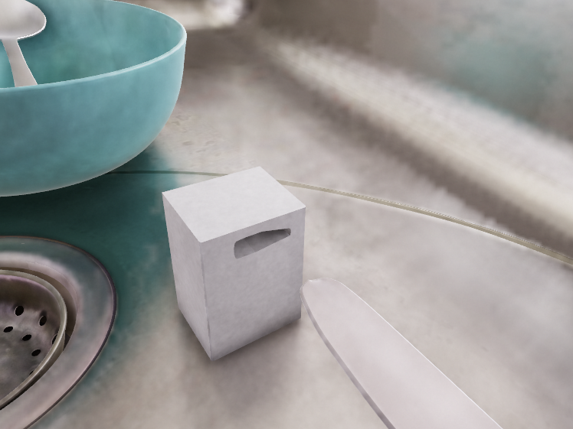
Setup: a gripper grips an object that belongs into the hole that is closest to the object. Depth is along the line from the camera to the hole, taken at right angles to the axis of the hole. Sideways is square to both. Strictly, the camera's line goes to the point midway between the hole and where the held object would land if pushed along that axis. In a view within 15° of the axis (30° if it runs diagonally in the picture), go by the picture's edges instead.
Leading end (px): (308, 280)
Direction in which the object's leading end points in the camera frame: [-0.61, -0.43, 0.67]
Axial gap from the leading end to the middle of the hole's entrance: 2.44 cm
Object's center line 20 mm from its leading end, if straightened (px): (354, 328)
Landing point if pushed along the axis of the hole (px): (264, 233)
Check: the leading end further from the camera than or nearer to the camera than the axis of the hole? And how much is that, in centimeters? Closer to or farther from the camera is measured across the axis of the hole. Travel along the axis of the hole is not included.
0.18 cm nearer
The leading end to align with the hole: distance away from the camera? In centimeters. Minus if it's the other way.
0.18
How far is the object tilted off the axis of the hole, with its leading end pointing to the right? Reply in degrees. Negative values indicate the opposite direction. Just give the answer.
-1
